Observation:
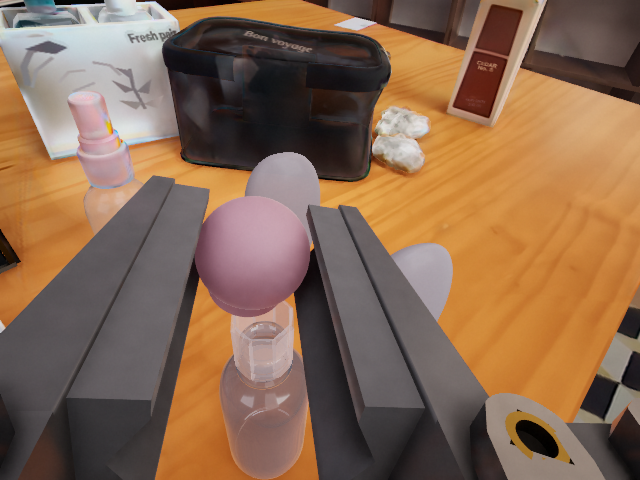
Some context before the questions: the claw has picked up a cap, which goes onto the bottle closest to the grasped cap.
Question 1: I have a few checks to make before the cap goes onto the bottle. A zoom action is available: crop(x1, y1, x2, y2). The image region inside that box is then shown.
crop(120, 100, 370, 350)
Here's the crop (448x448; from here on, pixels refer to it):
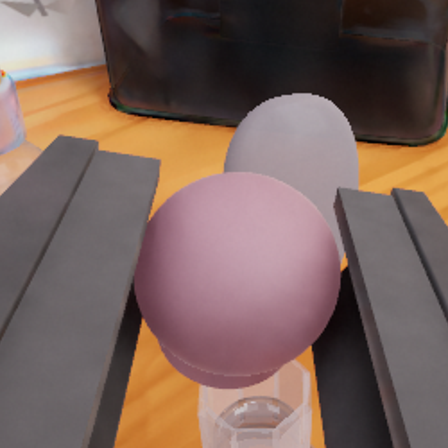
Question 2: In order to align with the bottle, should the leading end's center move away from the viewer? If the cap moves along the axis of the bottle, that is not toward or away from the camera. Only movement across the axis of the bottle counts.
Yes
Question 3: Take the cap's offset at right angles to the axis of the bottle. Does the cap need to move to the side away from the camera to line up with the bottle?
Yes
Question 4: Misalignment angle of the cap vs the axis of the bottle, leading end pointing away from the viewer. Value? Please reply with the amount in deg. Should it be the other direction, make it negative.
11
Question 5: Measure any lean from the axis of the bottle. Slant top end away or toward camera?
away
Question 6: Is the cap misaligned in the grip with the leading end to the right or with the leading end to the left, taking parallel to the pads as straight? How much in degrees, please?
0 degrees
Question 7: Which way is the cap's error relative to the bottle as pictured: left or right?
Left
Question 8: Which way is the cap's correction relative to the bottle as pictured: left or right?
Right
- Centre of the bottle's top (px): (255, 387)
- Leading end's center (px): (227, 327)
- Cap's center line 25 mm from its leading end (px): (254, 212)
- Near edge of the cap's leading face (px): (227, 390)
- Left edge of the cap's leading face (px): (155, 326)
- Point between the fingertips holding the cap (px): (240, 250)
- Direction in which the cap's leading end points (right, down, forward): [-0.26, 0.60, 0.76]
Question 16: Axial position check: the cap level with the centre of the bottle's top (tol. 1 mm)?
No
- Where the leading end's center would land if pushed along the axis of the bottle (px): (232, 396)
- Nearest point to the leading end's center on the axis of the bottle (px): (253, 318)
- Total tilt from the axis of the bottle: 14 degrees
